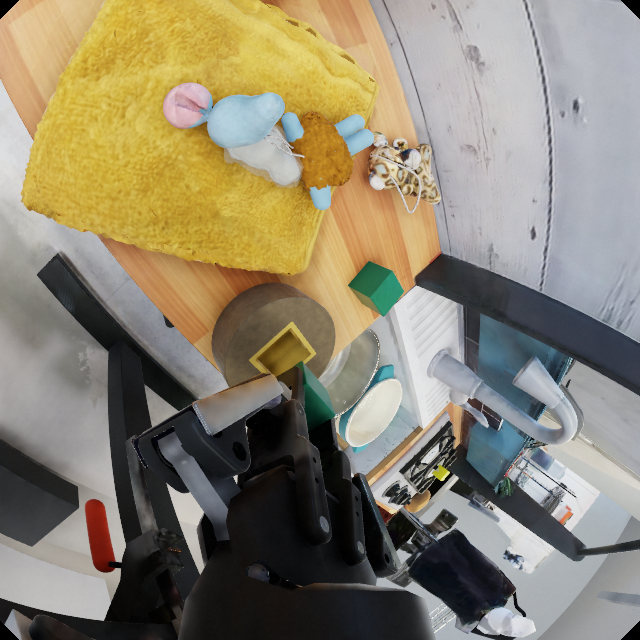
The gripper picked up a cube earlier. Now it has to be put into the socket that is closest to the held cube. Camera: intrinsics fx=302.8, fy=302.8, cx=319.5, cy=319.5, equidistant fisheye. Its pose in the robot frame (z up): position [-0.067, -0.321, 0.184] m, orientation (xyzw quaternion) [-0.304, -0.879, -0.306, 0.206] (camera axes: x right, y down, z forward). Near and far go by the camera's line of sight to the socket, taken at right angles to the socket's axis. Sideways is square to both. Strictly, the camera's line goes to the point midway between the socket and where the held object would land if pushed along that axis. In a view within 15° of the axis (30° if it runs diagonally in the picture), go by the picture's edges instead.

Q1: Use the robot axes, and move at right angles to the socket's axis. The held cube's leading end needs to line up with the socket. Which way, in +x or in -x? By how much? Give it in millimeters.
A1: 8.1 mm -x
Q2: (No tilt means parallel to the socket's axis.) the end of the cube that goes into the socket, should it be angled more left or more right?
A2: left
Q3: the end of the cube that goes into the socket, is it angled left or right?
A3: right
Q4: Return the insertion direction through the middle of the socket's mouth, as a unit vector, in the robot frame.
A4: [0.00, 0.00, -1.00]
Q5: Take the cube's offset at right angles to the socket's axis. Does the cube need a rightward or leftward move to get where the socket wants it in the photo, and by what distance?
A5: Rightward, 8.0 mm
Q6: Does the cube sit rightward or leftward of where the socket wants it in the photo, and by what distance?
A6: Leftward, 8.0 mm
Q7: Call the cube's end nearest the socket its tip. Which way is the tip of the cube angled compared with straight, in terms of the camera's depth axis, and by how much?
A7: Away from the camera, 23°
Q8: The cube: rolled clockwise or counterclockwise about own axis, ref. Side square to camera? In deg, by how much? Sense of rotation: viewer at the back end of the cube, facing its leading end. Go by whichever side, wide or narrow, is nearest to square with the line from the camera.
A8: 30° counterclockwise
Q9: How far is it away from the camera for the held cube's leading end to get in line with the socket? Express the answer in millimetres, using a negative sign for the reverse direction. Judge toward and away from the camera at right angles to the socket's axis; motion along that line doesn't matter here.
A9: -6.5
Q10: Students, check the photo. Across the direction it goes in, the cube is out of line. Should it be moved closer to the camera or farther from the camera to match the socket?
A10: Closer
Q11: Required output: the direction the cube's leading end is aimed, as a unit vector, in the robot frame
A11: [-0.26, 0.38, -0.89]
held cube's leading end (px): [297, 388]
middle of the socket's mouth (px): [284, 356]
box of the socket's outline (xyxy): [255, 327, 311, 383]
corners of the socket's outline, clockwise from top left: [255, 359], [290, 327], [311, 354], [279, 383]
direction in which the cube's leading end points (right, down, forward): [-0.14, -0.30, 0.94]
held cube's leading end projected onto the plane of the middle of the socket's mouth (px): [280, 369]
